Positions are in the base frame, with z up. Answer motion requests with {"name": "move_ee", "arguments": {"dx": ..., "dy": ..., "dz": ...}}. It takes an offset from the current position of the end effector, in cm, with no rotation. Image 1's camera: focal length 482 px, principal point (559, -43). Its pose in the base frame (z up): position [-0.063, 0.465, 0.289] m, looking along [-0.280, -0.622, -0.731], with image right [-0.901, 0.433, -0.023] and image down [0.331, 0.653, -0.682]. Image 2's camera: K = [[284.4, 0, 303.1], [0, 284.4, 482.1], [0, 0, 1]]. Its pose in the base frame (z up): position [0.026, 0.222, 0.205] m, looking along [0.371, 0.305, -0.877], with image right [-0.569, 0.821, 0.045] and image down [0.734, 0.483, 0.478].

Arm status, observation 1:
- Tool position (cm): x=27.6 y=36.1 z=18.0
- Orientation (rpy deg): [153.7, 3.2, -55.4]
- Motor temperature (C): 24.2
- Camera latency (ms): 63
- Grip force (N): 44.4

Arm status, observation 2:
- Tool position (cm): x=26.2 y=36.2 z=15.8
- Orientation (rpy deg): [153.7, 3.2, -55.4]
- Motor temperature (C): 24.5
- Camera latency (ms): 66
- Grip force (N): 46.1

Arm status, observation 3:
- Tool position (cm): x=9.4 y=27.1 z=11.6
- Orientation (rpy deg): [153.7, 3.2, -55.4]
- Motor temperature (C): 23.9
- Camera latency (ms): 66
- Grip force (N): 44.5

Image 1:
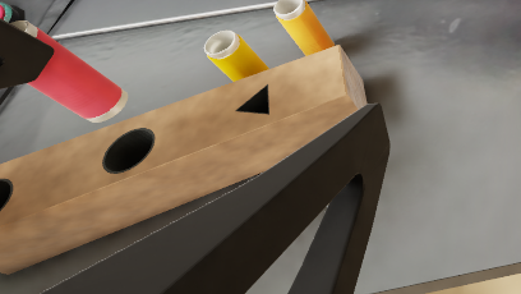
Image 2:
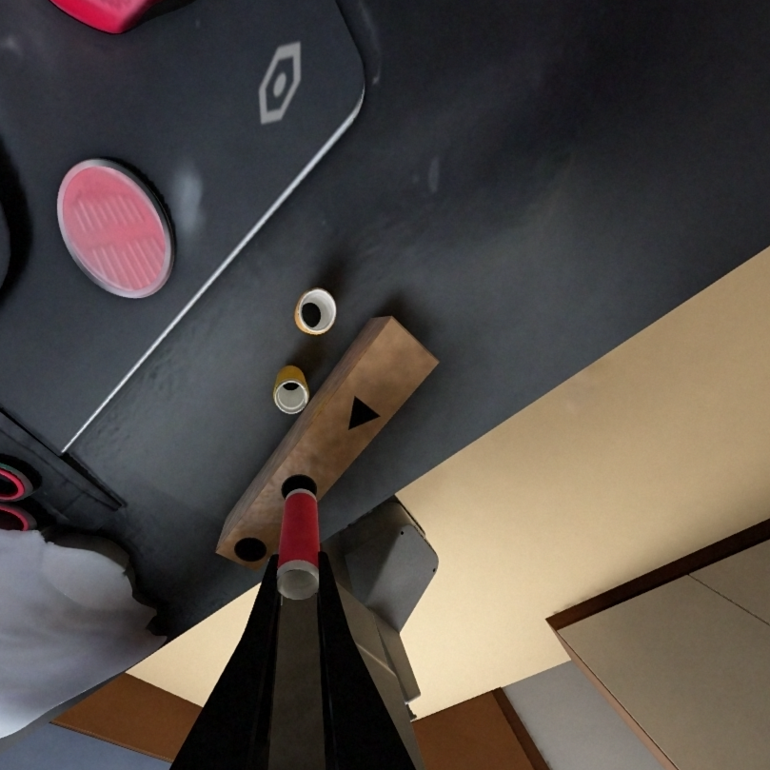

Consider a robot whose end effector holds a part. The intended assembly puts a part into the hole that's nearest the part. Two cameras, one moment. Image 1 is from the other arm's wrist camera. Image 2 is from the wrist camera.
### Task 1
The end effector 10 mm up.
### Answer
{"name": "move_ee", "arguments": {"dx": 0.0, "dy": 0.0, "dz": 1.0}}

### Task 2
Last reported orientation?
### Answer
[153.7, 3.2, -55.4]

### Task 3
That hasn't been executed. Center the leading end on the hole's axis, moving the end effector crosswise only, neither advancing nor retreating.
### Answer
{"name": "move_ee", "arguments": {"dx": 0.9, "dy": 0.6, "dz": 0.0}}
